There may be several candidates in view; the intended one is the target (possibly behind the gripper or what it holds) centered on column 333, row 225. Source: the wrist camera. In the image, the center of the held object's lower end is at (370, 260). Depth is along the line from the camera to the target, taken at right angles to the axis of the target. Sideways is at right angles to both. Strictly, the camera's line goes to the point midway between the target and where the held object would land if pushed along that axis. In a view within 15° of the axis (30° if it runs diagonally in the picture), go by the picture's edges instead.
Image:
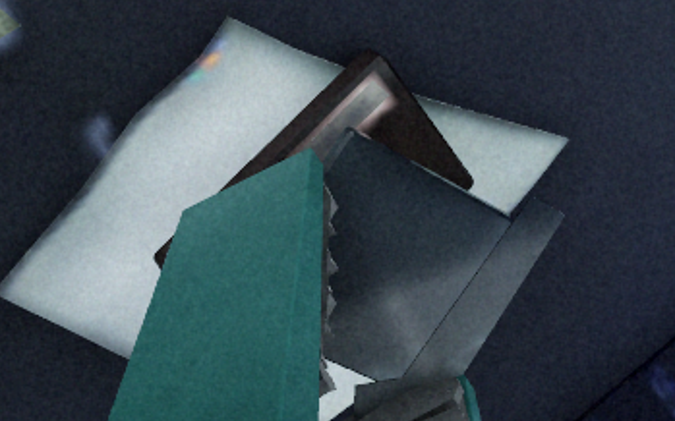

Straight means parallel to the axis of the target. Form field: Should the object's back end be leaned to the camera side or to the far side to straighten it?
The back end should be leaned 12.5° to the far side.

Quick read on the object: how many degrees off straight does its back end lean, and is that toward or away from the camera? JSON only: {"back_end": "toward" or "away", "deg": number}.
{"back_end": "toward", "deg": 12.5}

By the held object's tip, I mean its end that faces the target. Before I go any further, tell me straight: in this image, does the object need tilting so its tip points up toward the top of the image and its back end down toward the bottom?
No

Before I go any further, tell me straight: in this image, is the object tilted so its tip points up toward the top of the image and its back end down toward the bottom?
Yes

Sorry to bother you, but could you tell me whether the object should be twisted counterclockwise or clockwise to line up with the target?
Clockwise

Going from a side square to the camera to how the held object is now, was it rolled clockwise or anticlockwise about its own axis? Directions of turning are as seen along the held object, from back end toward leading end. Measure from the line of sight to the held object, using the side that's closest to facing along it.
Anticlockwise

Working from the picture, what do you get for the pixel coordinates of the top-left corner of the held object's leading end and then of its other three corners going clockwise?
(346, 123), (510, 214), (390, 380), (224, 307)

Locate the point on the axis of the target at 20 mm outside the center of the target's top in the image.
(392, 282)

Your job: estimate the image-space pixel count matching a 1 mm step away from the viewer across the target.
4.0

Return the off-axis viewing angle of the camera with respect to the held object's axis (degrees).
34.3

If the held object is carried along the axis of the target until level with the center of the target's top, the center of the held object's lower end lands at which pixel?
(332, 223)

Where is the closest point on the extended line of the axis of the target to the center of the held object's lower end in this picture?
(371, 262)
